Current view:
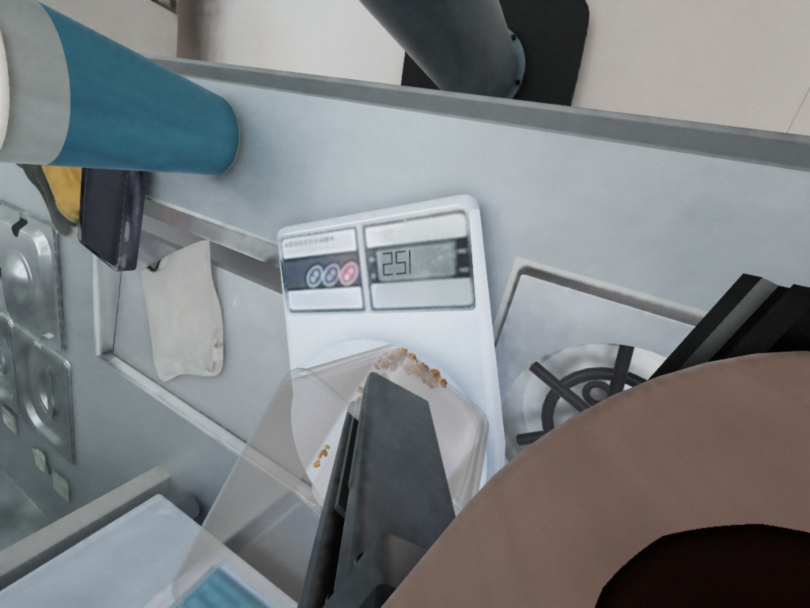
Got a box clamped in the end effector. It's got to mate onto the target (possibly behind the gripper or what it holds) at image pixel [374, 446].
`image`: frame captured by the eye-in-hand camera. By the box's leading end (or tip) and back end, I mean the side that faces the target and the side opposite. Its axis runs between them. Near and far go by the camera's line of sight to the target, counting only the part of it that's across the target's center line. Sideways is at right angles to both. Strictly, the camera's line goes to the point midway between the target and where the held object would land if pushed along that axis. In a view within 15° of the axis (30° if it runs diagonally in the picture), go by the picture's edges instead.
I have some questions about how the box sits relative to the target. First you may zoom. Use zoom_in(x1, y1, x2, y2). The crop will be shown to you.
zoom_in(160, 118, 650, 608)
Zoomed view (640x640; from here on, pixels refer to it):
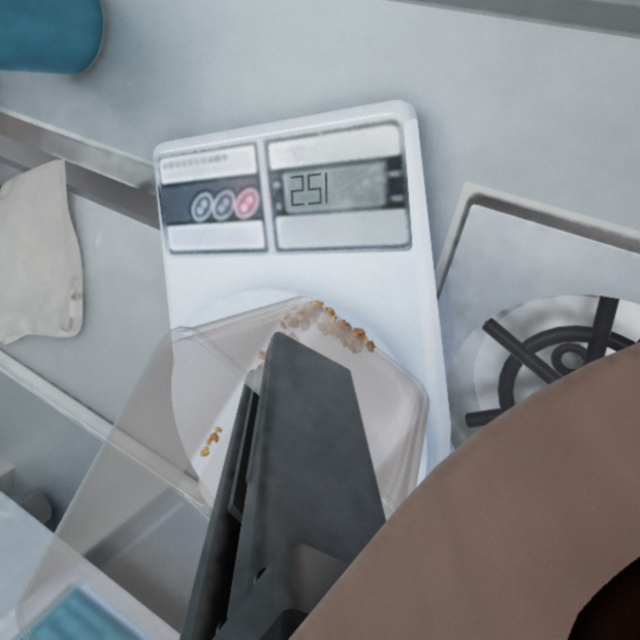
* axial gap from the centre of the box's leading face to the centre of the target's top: 0.0151 m
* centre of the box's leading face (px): (291, 445)
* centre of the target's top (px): (280, 429)
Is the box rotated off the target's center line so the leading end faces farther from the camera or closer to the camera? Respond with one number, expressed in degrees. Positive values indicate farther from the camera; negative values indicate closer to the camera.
6.3
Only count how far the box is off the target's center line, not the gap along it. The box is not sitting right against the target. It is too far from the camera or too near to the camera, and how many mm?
Too near to the camera, by 12.8 mm.
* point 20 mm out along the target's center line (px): (257, 452)
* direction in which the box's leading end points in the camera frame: [0.37, -0.09, 0.93]
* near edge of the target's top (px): (363, 335)
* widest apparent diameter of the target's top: 297 px
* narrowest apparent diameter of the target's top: 220 px
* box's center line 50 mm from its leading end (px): (229, 517)
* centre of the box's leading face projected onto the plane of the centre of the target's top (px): (306, 427)
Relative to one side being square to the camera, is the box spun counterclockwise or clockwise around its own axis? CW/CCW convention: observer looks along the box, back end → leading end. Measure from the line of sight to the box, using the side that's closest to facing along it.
counterclockwise
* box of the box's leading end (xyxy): [175, 284, 441, 591]
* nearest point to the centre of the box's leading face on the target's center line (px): (263, 446)
